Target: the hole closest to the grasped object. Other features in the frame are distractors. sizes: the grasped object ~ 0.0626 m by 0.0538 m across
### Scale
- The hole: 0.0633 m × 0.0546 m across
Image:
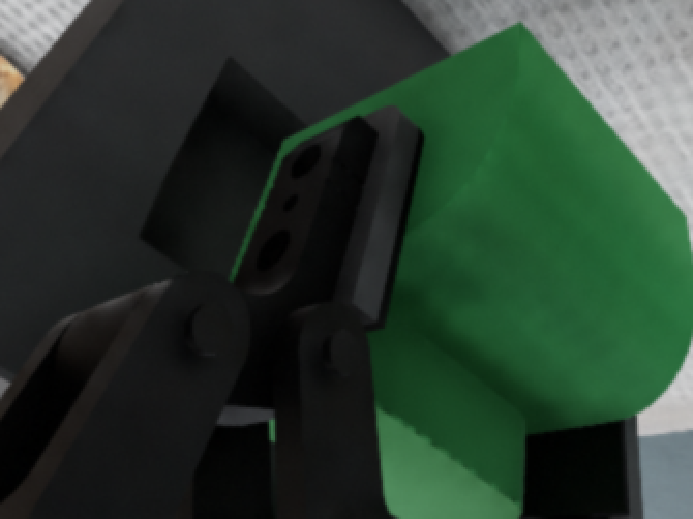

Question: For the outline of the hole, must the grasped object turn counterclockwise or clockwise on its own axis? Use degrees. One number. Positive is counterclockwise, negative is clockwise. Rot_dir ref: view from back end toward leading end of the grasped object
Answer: 0

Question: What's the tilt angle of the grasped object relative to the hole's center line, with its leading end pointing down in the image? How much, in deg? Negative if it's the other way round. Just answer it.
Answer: +1

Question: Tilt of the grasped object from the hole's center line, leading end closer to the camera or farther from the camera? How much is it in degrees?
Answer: 1° farther

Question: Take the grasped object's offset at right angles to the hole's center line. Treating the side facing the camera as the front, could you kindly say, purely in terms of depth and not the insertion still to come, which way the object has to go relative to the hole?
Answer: Toward the back

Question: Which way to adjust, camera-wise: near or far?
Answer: Far.
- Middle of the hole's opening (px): (282, 210)
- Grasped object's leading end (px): (346, 326)
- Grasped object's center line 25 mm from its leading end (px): (440, 299)
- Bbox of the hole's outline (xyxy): [134, 55, 382, 380]
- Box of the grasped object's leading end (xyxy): [208, 143, 449, 513]
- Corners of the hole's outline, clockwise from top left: (229, 55), (382, 194), (340, 380), (134, 233)
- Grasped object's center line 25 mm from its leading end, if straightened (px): (442, 300)
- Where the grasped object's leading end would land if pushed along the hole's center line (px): (279, 344)
